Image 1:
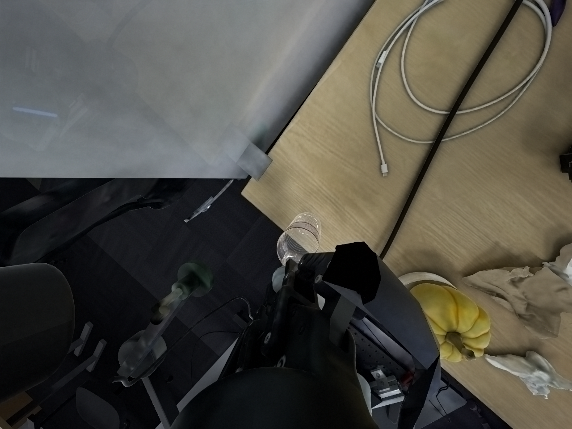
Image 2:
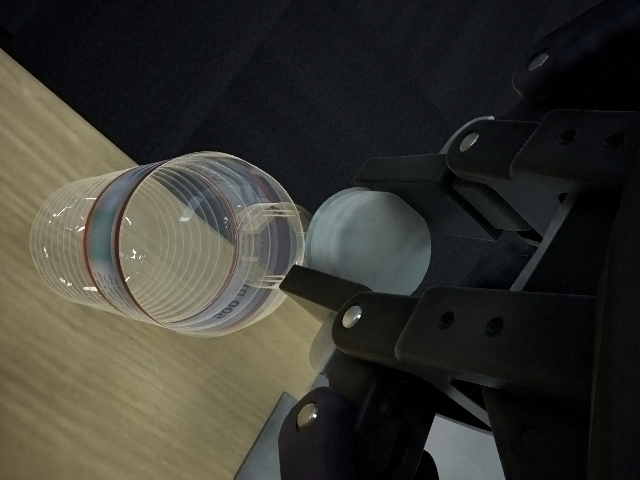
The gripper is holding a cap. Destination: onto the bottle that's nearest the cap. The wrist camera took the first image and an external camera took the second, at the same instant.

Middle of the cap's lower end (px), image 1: (286,278)
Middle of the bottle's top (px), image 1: (291,263)
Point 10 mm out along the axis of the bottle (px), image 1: (289,267)
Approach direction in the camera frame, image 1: [0.22, -0.20, 0.96]
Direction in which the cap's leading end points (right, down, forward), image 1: [0.01, -0.15, 0.99]
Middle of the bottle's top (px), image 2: (287,246)
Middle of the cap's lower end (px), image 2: (359,246)
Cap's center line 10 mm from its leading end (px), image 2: (379,249)
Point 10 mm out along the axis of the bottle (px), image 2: (307,246)
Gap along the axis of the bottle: 33 mm
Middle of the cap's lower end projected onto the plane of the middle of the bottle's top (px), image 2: (286,245)
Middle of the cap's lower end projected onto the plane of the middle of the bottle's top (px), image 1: (292,264)

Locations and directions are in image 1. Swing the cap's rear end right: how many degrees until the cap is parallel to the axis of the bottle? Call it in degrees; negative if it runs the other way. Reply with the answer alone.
-10

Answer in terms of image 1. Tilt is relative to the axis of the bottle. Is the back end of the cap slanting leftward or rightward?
It slants rightward.

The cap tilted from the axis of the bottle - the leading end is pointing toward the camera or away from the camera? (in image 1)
Away

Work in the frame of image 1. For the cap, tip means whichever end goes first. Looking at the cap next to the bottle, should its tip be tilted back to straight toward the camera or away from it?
Its tip should be tilted back toward the camera.

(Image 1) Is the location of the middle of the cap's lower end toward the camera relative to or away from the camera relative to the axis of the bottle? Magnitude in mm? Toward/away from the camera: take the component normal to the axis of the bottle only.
0 mm

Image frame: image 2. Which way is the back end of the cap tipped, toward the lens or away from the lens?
Toward the lens
